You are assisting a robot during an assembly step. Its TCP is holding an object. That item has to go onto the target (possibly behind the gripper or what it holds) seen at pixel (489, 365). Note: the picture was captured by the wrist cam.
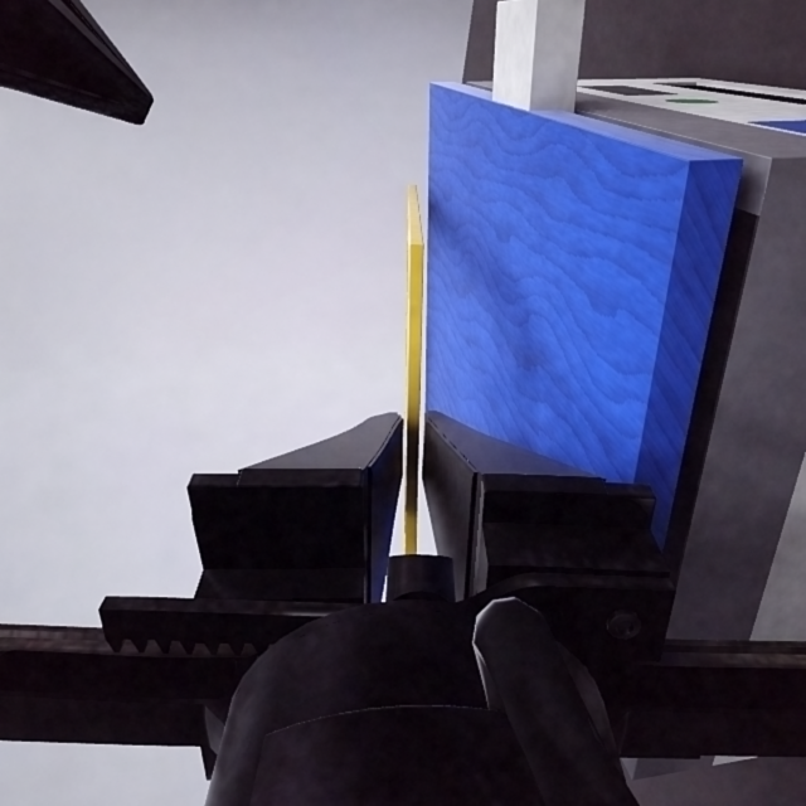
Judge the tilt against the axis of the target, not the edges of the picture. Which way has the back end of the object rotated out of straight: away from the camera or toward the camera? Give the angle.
Away from the camera, 9.8°

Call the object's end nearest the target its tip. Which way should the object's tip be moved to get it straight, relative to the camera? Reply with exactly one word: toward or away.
away

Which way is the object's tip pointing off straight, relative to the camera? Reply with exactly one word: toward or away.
toward

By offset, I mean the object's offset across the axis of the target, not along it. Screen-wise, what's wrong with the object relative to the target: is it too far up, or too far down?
It's too far up on the screen.

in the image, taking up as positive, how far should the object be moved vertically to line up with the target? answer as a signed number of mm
-3 mm

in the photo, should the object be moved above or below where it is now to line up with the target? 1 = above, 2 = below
2

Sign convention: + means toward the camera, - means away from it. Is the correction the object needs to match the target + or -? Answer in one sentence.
The correction is +.

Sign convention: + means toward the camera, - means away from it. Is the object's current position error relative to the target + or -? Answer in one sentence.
The error is -.

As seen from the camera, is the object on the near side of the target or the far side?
far

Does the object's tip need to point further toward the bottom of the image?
No

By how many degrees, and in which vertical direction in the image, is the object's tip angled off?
5.4° down

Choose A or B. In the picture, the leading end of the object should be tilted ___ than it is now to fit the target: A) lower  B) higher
B
